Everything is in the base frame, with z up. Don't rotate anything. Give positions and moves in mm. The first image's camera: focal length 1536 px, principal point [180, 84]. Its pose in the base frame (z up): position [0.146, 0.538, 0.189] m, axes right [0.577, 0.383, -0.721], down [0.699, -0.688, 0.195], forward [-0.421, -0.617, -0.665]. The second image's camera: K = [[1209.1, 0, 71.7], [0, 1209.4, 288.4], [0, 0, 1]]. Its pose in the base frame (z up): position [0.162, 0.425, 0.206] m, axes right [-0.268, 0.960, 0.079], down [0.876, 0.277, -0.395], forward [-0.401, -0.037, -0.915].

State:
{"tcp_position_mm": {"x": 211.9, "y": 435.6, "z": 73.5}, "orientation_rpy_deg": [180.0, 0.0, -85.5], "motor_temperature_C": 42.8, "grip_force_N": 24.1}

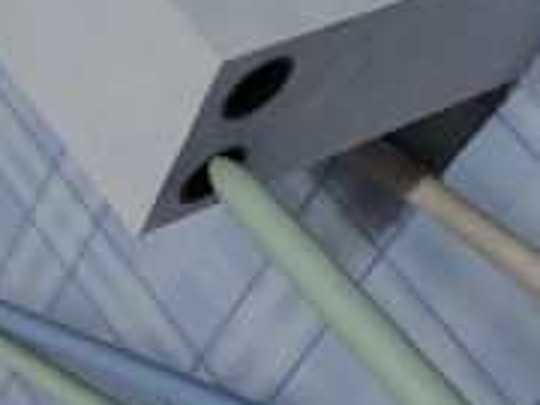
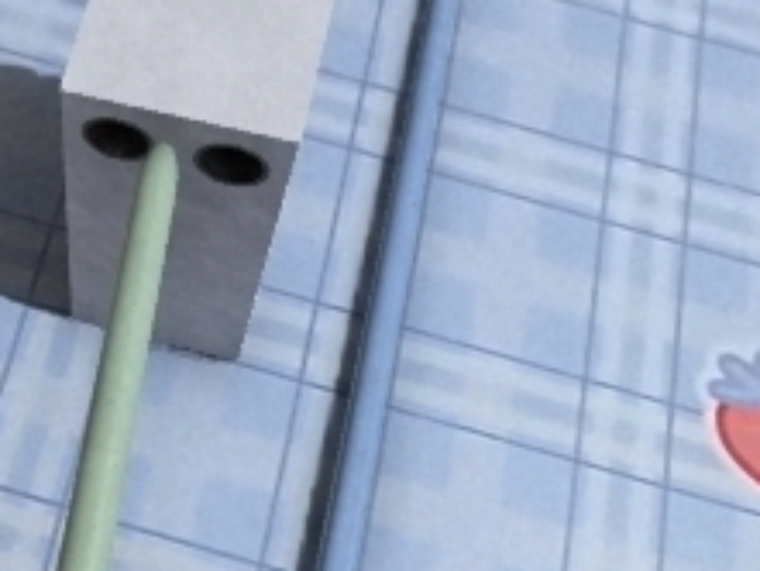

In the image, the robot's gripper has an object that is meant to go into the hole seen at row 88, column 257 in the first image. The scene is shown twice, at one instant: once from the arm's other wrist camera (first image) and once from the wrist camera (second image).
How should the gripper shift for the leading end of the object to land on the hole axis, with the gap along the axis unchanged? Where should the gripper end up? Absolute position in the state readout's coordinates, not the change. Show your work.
Now at {"x": 211.9, "y": 435.6, "z": 73.5}
Move by {"x": 0.0, "y": 9.3, "z": -3.2}
x: 211.9 + 0.0 = 211.9
y: 435.6 + 9.3 = 444.9
z: 73.5 - 3.2 = 70.3
Answer: {"x": 211.9, "y": 444.9, "z": 70.3}
